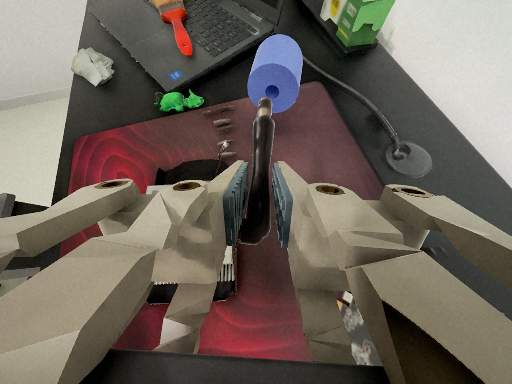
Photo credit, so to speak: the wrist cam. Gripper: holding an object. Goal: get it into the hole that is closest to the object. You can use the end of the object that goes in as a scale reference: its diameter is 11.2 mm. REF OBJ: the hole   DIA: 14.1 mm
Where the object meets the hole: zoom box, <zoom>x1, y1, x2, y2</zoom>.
<zoom>180, 0, 360, 180</zoom>
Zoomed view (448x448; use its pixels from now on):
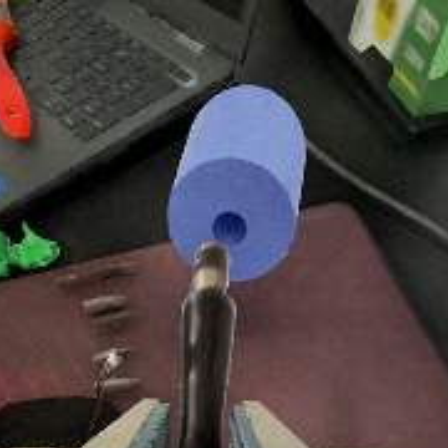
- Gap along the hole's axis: 37 mm
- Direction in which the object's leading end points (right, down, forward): [0.08, -0.93, 0.35]
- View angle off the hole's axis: 37°
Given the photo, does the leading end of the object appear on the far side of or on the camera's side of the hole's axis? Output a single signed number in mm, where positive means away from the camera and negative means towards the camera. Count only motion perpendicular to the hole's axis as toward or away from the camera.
-19
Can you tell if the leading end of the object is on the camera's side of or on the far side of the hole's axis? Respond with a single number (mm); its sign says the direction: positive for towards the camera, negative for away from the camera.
19
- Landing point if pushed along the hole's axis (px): (230, 177)
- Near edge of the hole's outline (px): (233, 212)
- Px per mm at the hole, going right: 2.5
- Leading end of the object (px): (212, 254)
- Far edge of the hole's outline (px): (225, 245)
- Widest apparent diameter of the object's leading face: 33 px
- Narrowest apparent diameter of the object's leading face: 30 px
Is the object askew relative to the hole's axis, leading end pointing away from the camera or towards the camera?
Away
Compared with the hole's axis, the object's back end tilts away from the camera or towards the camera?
Towards
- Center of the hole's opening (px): (229, 229)
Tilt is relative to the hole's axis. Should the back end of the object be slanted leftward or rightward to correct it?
It should be slanted leftward.
